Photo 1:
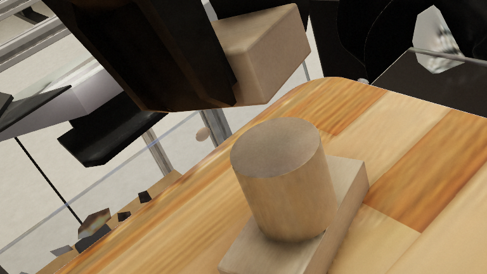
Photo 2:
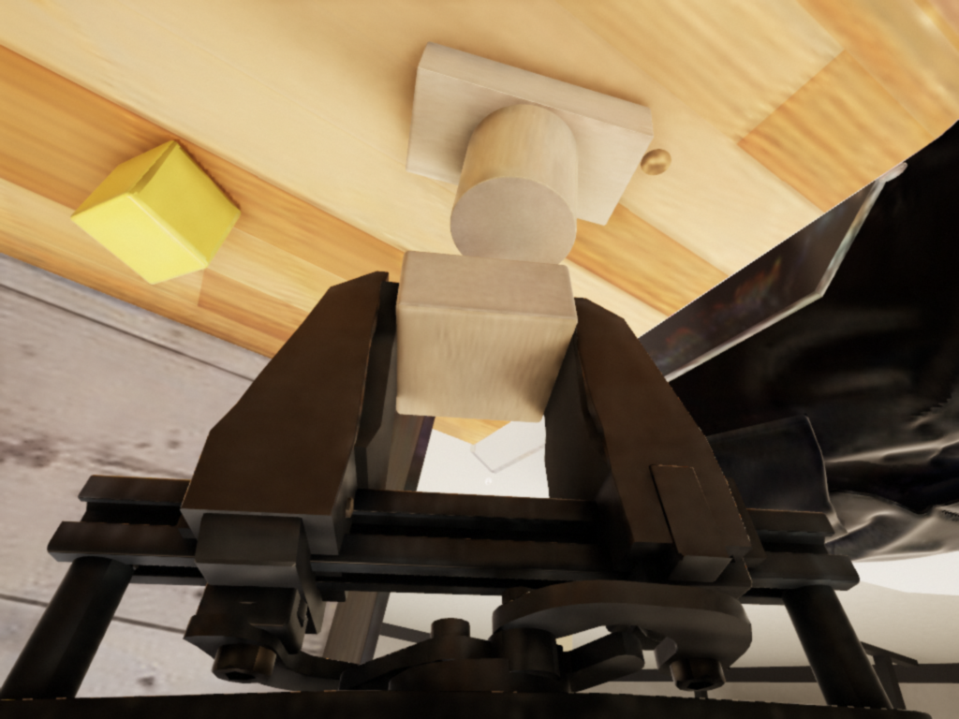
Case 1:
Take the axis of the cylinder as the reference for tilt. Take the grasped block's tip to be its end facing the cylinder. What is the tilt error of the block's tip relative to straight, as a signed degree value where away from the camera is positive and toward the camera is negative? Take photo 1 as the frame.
-9°

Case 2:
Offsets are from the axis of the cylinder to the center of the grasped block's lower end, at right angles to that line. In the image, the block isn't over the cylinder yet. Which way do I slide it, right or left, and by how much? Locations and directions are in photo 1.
Right, 2.3 mm

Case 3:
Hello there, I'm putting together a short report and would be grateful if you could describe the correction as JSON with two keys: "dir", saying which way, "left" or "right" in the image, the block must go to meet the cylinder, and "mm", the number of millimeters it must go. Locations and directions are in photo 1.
{"dir": "right", "mm": 2.3}

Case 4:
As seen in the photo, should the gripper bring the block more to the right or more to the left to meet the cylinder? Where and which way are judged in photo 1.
It should bring it more to the right.

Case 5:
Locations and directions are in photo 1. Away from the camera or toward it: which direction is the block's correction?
Away from the camera.

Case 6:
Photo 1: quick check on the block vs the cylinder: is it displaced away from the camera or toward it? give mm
toward the camera, 3.9 mm
